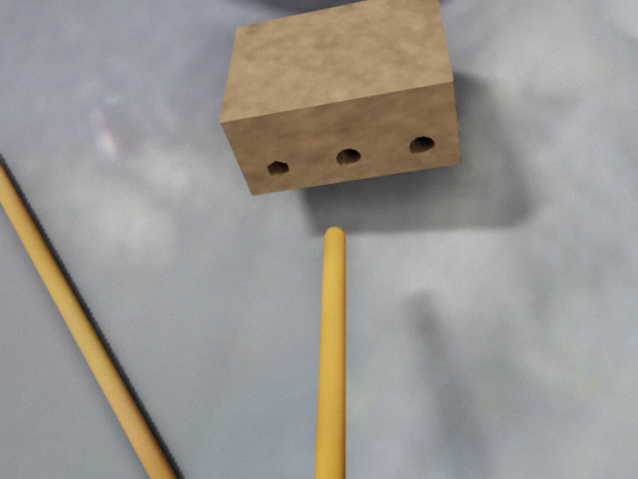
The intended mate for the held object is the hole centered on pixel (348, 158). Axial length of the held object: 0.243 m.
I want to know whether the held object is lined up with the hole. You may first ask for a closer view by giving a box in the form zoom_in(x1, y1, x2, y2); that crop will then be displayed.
zoom_in(230, 100, 430, 300)
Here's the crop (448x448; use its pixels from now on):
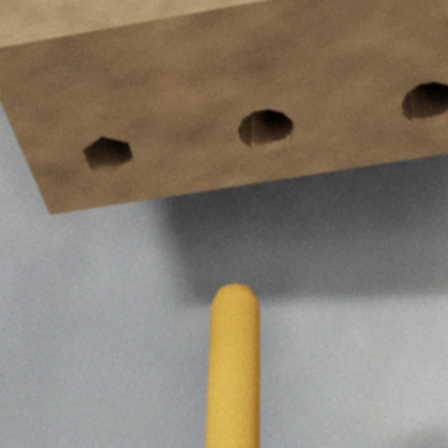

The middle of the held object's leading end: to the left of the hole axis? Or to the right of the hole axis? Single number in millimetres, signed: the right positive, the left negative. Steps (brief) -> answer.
Leading end at (235, 296), hole at (266, 130)
Gap along the axis ≈ 23.3 mm
Pushed straight in, it lands at (236, 175)
Its miss has a component of 30.5 px to the left
Scale that way ≈ 7.03 px/mm
Offset = 30.5 / 7.03 = 4.3 mm
Final answer: -4.3

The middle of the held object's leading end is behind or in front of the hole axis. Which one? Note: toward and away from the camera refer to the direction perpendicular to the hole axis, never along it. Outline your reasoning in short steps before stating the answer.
Leading end at (235, 296), hole at (266, 130)
Gap along the axis ≈ 23.3 mm
Pushed straight in, it lands at (236, 175)
Its miss has a component of 44.7 px away from the viewer
Scale that way ≈ 5.19 px/mm
Offset = 44.7 / 5.19 = 8.6 mm
Final answer: behind

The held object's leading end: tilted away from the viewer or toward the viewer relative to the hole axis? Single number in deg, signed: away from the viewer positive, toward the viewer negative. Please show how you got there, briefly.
If it were straight, the held object would be seen about 48° from end-on
It's seen about 50° from end-on
Its back end leans 50 - 48 = 2° away from the viewer, so its leading end points toward the viewer
Final answer: -2

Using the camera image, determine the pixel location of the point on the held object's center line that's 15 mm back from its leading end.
(233, 386)

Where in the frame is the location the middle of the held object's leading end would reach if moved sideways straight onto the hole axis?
(268, 252)

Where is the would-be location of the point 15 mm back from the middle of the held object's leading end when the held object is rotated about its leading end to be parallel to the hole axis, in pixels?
(235, 384)
